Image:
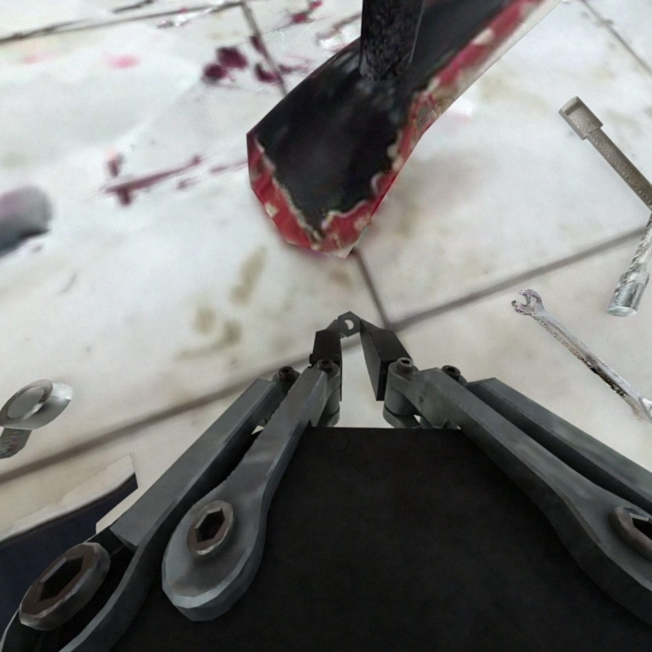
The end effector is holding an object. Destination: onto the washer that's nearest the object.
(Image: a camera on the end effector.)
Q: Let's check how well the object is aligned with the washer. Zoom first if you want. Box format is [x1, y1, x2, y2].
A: [290, 270, 390, 370]
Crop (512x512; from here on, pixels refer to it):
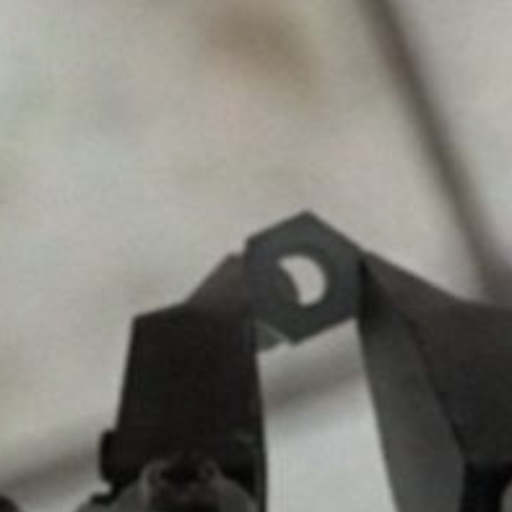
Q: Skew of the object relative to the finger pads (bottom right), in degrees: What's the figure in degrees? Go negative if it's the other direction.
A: 0
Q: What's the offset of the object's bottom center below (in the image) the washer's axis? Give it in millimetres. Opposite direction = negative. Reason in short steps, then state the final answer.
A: Bottom at [297, 283], washer at [251, 302]
Gap along the axis ≈ 25.3 mm
Pushed straight on, it lands at [273, 315]
Its miss has a component of 13.1 px toward the bottom of the picture
Scale that way ≈ 6.21 px/mm
Offset = 13.1 / 6.21 = 2.1 mm
Answer: 2.1
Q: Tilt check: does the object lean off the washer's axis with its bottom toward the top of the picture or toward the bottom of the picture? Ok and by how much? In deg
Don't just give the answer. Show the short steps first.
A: Bottom at [297, 283]
10 mm back along its center line: [303, 273]
If it were straight, that would be at [308, 266]
The difference has a component of 6.7 px toward the bottom of the picture
At about 7.91 px/mm, that's 6.7 / 7.91 = 0.8 mm
Its top leans asin(0.8 / 10) = 5° that way, so its bottom points toward the top of the picture
Answer: 5° up
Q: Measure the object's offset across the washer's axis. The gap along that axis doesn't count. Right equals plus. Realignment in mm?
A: -3.5 mm
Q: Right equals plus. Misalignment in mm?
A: 3.5 mm
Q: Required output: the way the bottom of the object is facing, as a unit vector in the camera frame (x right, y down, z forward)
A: [0.03, 0.12, 0.99]
